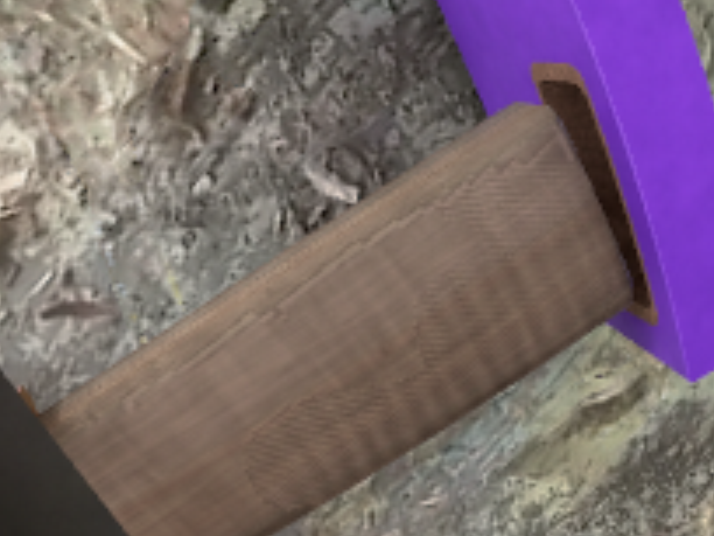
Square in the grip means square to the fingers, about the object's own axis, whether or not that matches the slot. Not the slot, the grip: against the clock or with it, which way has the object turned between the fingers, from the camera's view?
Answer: with
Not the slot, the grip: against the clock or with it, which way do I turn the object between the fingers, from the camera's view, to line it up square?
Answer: against
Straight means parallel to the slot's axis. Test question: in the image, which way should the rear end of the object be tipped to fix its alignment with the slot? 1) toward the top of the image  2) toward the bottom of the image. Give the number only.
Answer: 1
